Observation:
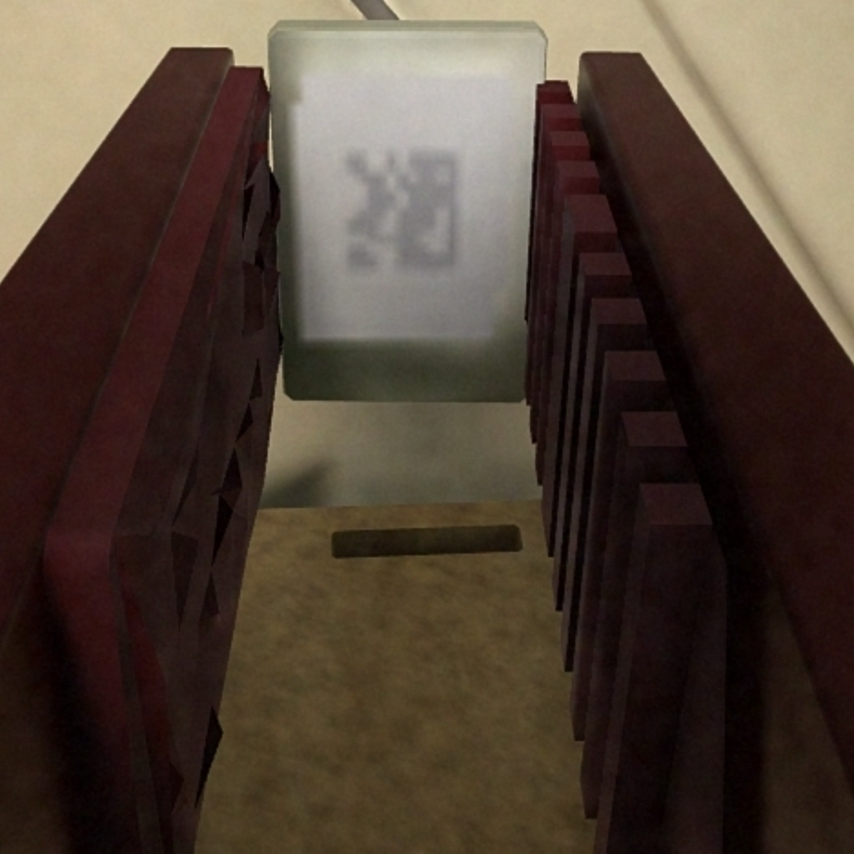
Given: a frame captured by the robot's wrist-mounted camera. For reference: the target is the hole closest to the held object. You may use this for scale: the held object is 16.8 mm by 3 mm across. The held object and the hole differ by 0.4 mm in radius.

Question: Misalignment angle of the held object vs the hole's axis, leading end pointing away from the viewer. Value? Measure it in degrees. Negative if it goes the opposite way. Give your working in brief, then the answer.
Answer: If it were straight, the held object would be seen about 55° from end-on
It's seen about 59° from end-on
Its back end leans 59 - 55 = 4° away from the viewer, so its leading end points toward the viewer
So: -4

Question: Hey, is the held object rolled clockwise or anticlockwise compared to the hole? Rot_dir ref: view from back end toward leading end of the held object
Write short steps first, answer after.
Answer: Across its leading end, its midline runs from (284, 396) to (526, 395)
Matched to the hole, that would run from (284, 398) to (526, 393)
So it's rolled about 2° clockwise
So: Clockwise

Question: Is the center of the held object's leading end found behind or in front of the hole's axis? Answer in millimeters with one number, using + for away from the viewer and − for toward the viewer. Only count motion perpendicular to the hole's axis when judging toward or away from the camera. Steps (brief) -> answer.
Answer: Leading end at (406, 395), hole at (426, 541)
Gap along the axis ≈ 27.2 mm
Pushed straight in, it lands at (406, 675)
Its miss has a component of 133.6 px toward the viewer
Scale that way ≈ 8.47 px/mm
Offset = 133.6 / 8.47 = 15.8 mm
So: -15.8

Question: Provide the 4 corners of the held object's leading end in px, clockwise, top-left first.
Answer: (286, 385), (524, 384), (529, 406), (282, 407)

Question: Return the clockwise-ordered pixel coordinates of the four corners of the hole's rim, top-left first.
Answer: (331, 531), (518, 524), (523, 551), (330, 558)

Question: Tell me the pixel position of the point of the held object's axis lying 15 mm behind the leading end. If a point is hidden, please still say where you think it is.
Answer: (408, 192)

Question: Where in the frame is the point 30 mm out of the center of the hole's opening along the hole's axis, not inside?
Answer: (429, 253)

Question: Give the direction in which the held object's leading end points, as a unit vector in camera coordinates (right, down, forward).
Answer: [-0.02, 0.91, 0.42]
